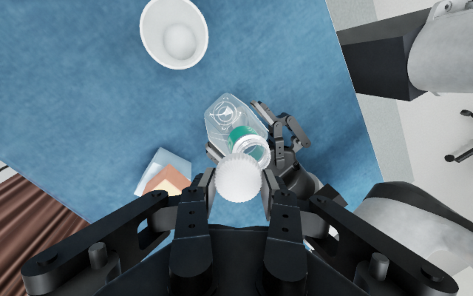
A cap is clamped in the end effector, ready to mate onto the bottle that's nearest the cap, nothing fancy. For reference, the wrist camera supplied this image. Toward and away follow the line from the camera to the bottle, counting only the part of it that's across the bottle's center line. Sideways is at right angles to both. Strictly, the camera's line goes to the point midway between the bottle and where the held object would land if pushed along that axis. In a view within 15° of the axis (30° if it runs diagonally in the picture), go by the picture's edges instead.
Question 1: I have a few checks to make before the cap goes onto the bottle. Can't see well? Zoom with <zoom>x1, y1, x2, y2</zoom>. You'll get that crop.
<zoom>170, 100, 290, 220</zoom>
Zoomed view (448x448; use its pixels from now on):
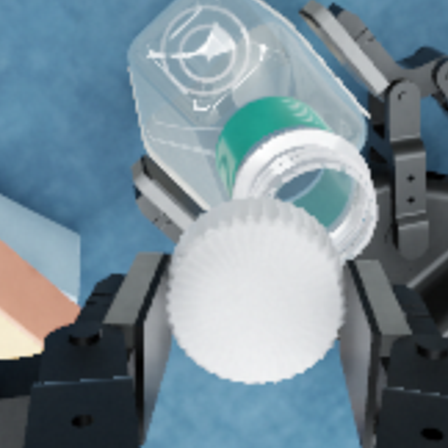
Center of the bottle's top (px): (318, 220)
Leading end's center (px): (255, 276)
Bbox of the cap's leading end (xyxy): [170, 195, 341, 353]
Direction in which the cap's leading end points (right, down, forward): [0.02, -0.27, 0.96]
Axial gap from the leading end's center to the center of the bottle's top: 22 mm
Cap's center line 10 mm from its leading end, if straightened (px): (265, 301)
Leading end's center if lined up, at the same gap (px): (346, 263)
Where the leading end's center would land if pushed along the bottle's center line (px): (237, 231)
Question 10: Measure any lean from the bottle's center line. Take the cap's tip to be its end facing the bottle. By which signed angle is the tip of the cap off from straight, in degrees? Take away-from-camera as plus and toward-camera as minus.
+11°
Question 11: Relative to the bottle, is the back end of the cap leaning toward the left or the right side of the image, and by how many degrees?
Toward the left side, 8 degrees
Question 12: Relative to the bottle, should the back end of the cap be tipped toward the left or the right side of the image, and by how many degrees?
Toward the right side, 8 degrees
